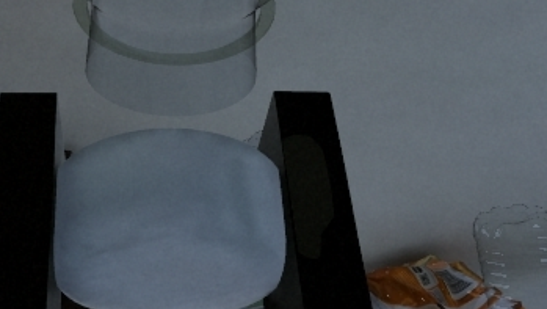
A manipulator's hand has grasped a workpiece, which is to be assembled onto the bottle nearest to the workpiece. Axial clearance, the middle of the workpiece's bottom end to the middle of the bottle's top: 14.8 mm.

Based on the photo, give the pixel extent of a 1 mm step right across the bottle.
7.6

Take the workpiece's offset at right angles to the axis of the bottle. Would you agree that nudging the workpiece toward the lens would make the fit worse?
No

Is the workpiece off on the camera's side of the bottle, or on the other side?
the other side

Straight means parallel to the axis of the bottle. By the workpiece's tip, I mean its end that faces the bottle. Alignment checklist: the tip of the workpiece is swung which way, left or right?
left

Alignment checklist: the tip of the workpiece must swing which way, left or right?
right

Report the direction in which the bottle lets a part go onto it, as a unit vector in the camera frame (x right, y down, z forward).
[0.06, -0.84, 0.54]

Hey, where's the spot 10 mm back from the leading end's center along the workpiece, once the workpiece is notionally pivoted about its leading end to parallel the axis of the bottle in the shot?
(162, 270)

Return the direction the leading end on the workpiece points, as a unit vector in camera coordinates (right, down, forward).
[-0.01, -0.77, 0.64]

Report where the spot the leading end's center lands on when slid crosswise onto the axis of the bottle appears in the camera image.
(165, 183)

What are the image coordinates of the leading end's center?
(165, 189)

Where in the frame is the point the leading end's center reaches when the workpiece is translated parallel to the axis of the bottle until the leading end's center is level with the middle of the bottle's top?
(170, 84)

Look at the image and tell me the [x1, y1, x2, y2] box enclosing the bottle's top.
[84, 30, 255, 116]

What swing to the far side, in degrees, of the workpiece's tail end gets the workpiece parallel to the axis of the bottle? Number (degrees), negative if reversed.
7

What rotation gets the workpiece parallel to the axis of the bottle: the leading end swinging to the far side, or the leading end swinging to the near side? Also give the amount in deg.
Near side, 7 degrees

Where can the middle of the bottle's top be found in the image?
(170, 77)
